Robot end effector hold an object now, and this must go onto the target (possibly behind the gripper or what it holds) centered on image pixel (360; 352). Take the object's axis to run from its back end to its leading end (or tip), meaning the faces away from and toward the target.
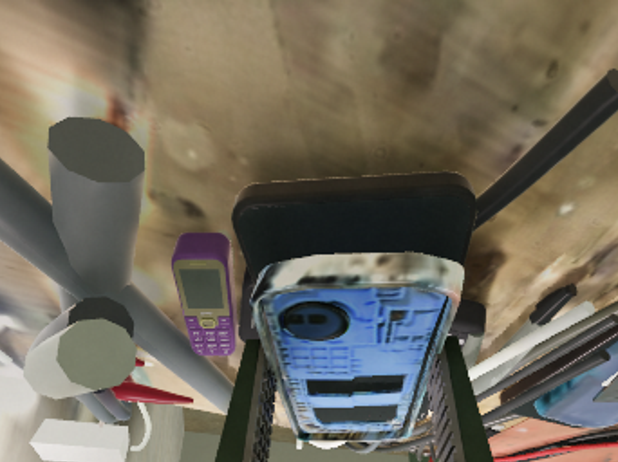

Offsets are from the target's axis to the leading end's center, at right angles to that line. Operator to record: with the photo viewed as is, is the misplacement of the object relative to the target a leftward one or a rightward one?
Leftward
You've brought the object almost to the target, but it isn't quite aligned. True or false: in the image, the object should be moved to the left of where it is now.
False
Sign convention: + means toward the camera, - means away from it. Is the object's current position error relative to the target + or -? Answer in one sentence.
The error is +.
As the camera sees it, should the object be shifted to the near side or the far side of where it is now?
the far side
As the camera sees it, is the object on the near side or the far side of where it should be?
the near side
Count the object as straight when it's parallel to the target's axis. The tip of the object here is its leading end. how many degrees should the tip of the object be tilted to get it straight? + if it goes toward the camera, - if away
-4°
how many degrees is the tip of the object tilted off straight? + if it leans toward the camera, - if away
+4°
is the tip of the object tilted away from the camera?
no
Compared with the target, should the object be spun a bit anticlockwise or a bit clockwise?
anticlockwise
